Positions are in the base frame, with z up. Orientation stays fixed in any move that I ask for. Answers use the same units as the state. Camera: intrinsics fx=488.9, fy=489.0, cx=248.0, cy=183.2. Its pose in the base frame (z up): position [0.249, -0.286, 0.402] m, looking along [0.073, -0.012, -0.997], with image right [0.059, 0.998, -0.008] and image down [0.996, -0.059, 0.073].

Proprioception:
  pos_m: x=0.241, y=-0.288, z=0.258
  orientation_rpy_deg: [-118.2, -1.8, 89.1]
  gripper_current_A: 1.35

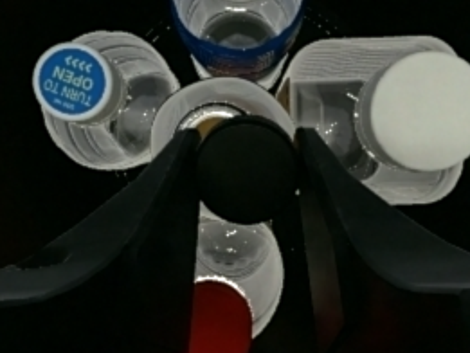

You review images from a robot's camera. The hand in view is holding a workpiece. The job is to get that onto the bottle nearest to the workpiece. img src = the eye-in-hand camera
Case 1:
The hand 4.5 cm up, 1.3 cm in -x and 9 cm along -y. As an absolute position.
x=0.228, y=-0.378, z=0.303
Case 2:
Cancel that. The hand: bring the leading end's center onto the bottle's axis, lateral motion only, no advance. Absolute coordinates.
x=0.236, y=-0.298, z=0.258
